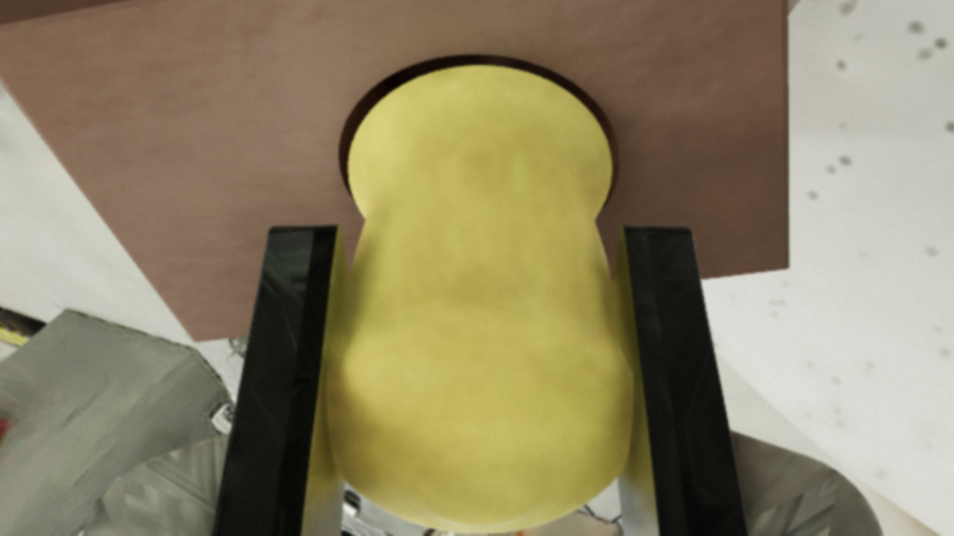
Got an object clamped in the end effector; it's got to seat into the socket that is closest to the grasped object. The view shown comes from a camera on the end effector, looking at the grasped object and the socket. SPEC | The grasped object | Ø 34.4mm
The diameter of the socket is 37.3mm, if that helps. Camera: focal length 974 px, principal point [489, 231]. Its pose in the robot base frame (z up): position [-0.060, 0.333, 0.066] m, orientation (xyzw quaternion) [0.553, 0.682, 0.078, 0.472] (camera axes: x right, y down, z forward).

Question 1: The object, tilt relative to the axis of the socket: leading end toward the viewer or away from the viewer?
away
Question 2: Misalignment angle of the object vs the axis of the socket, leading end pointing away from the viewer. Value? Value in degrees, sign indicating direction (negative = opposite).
+5
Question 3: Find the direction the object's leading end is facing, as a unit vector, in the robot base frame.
[0.08, -0.57, -0.82]
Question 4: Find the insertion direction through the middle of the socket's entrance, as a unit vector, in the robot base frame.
[0.00, -0.54, -0.84]
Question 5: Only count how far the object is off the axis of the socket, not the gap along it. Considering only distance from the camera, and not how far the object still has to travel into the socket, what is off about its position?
It is too close to the camera
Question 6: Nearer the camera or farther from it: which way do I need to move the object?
Farther from it.
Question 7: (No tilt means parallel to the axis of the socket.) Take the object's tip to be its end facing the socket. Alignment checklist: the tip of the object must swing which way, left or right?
right
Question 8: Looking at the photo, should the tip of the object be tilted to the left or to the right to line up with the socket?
To the right.
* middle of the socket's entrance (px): [479, 168]
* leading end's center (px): [480, 174]
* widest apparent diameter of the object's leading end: 263 px
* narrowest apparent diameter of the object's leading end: 204 px
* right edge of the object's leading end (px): [610, 178]
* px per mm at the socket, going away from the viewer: 5.5
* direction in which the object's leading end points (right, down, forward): [-0.01, -0.67, 0.74]
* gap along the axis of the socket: 2 mm
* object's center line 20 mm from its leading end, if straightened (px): [475, 292]
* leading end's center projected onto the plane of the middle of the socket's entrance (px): [480, 164]
